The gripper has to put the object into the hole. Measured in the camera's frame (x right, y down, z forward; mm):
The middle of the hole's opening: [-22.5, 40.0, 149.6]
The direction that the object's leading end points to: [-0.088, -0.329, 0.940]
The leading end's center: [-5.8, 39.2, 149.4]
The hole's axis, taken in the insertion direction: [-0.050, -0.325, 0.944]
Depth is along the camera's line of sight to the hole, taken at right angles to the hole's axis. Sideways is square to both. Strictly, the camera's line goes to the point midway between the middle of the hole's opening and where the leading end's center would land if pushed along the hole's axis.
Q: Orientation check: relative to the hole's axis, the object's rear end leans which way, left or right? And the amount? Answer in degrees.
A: right, 2 degrees
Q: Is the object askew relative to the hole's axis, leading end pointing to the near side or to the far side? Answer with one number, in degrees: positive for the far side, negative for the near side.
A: 0
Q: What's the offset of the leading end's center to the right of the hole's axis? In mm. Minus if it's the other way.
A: 16.5
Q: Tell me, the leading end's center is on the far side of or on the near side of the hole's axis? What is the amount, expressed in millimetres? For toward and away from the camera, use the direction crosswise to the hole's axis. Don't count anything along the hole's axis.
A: near side, 2.3 mm
